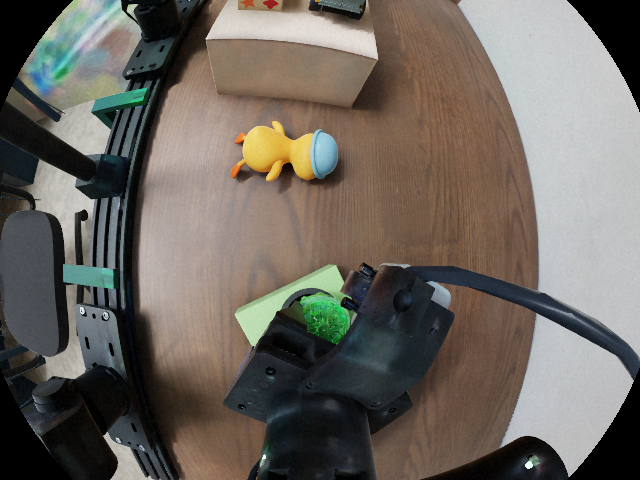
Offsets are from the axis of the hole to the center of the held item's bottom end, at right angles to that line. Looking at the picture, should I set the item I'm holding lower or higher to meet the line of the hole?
lower

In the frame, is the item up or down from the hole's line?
It's up from the line in the frame.

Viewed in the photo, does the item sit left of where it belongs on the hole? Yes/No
No

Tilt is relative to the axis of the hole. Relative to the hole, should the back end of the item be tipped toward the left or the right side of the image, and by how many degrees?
Toward the right side, 3.2 degrees

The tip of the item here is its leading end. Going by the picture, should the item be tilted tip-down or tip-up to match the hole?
tip-down
